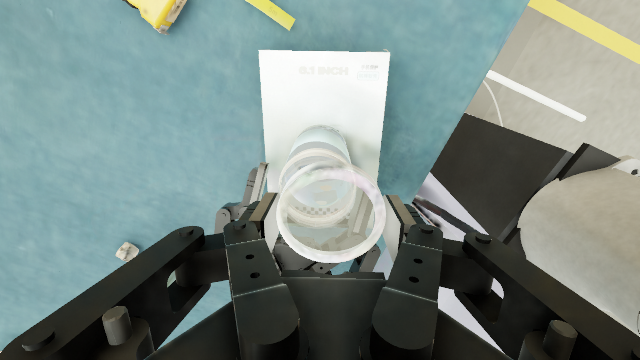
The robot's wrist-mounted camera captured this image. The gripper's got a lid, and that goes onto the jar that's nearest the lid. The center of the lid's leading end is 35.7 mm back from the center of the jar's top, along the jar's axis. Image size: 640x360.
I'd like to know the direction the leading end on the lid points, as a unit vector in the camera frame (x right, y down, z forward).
[0.02, -0.39, 0.92]
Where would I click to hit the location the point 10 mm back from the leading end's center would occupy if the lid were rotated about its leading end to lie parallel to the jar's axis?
(331, 218)
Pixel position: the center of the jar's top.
(316, 194)
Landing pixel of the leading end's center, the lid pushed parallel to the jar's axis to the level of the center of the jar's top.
(329, 182)
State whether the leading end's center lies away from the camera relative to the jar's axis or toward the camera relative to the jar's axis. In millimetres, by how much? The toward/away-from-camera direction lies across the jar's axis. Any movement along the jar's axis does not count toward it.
8.6 mm toward
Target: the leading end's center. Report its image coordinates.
(330, 209)
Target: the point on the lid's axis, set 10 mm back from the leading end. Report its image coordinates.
(331, 218)
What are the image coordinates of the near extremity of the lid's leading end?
(332, 160)
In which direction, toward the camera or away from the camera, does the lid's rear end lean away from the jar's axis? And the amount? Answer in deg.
0 degrees
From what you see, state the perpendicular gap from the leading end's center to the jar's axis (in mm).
12.1
